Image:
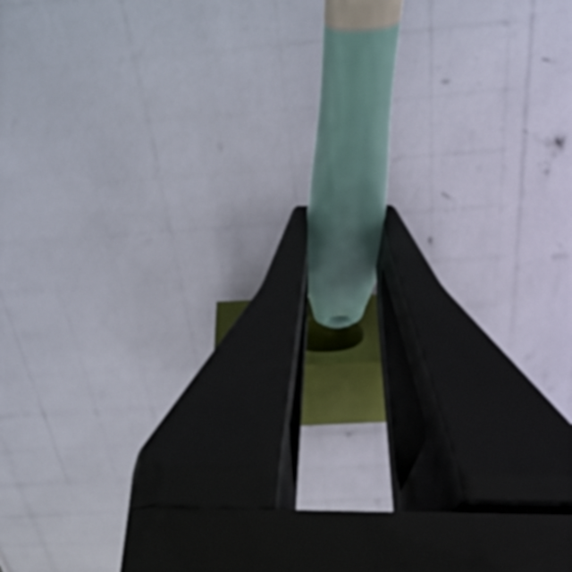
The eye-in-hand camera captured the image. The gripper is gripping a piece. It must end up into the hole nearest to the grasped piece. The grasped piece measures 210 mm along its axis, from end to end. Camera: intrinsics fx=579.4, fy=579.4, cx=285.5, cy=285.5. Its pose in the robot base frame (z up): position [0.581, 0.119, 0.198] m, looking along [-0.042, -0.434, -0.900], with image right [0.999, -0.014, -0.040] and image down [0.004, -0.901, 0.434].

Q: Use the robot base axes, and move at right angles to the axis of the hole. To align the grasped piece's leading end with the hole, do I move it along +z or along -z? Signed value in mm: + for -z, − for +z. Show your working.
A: Move right ≈ -2.9 mm, along [1.00, -0.03, 0.06]
Move farther from the camera ≈ -2.2 mm, along [0.07, 0.44, -0.89]
z: -2.9 × 0.06 + -2.2 × -0.89 = 1.8 mm
Final answer: -1.8

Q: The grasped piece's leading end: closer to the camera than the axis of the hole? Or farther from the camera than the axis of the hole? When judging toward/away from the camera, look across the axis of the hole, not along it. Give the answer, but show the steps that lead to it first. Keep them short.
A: Leading end at (337,323), hole at (326,335)
Gap along the axis ≈ 3.6 mm
Pushed straight in, it lands at (336,329)
Its miss has a component of 5.9 px farther from the camera
Scale that way ≈ 2.68 px/mm
Offset = 5.9 / 2.68 = 2.2 mm
Final answer: farther

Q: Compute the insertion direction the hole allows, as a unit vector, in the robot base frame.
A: [0.00, -0.90, -0.44]

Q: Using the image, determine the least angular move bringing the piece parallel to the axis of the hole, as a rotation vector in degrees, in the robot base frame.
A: [-9, 0, 0]

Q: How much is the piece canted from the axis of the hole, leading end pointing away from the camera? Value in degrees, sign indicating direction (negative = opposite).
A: 9

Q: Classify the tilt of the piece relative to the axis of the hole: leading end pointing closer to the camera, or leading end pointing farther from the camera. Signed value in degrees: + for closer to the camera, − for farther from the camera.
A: -9

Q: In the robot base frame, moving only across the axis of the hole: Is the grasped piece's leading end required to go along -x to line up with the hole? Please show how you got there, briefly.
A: Move right ≈ -2.9 mm, along [1.00, -0.03, 0.06]
Move farther from the camera ≈ -2.2 mm, along [0.07, 0.44, -0.89]
x: -2.9 × 1.0 + -2.2 × 0.07 = -3.1 mm
Final answer: yes

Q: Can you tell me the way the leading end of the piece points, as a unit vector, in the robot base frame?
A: [0.01, -0.81, -0.59]

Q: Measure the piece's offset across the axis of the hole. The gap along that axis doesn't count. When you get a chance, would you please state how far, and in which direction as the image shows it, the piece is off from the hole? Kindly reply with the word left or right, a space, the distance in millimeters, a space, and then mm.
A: right 2.9 mm

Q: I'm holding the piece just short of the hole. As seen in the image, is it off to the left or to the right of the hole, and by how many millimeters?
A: To the right, 2.9 mm
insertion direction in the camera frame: [0.03, 0.61, 0.79]
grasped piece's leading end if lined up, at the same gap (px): (327,328)
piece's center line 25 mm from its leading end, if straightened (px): (340,271)
